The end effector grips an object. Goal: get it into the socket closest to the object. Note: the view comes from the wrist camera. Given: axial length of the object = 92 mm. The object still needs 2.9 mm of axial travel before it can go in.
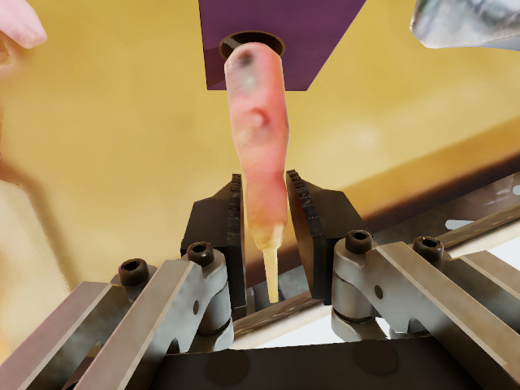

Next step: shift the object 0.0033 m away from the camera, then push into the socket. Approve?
Not yet. Swing the object's tail end 4° left, pivoting on its leading end. Then make that move, and slide it straight in.
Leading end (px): [251, 53]
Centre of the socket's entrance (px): [252, 50]
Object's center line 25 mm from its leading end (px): [258, 117]
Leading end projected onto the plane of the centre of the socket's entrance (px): [251, 45]
